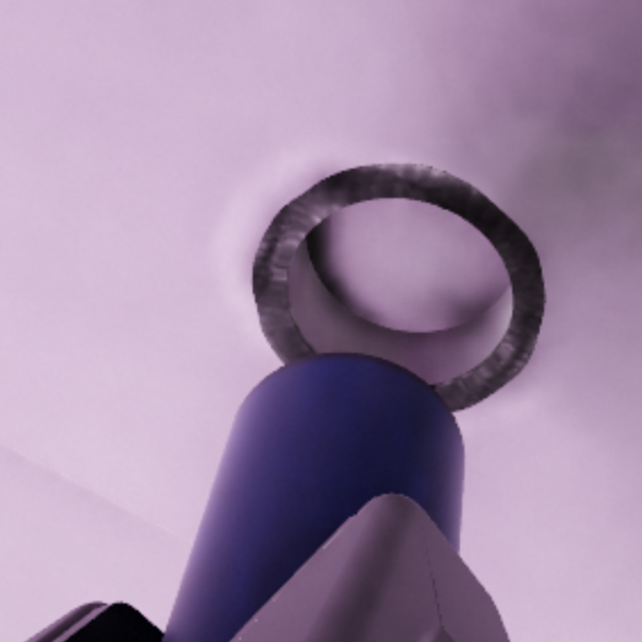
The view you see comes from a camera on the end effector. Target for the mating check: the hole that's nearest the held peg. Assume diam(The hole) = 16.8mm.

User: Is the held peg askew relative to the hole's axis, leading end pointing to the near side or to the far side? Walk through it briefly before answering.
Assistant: If it were straight, the held peg would be seen about 41° from end-on
It's seen about 30° from end-on
Its back end leans 41 - 30 = 11° to the near side, so its leading end points to the far side
=> far side

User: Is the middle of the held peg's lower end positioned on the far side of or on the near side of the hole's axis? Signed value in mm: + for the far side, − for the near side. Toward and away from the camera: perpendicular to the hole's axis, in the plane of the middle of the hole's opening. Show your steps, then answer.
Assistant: Leading end at (346, 456), hole at (397, 300)
Gap along the axis ≈ 18.0 mm
Pushed straight in, it lands at (385, 302)
Its miss has a component of 5.0 px to the far side
Scale that way ≈ 11.4 px/mm
Offset = 5.0 / 11.4 = 0.4 mm
=> 0.4

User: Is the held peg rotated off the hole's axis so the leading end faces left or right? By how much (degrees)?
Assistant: left, 2 degrees

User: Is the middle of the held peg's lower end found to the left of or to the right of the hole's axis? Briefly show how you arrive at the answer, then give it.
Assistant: Leading end at (346, 456), hole at (397, 300)
Gap along the axis ≈ 18.0 mm
Pushed straight in, it lands at (385, 302)
Its miss has a component of 10.8 px left
Scale that way ≈ 13.53 px/mm
Offset = 10.8 / 13.53 = 0.8 mm
=> left

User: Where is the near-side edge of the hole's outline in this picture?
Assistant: (423, 201)

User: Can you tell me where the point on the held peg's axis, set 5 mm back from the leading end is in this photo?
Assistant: (338, 495)

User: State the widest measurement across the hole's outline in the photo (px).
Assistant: 228 px

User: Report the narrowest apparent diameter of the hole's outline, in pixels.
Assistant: 193 px

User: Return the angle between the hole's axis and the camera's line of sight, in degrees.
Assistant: 34 degrees

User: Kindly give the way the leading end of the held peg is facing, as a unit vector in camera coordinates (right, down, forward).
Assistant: [0.16, -0.58, 0.80]

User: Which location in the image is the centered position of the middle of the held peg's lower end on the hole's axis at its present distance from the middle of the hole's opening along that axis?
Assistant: (359, 454)

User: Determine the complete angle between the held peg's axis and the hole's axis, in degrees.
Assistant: 10 degrees
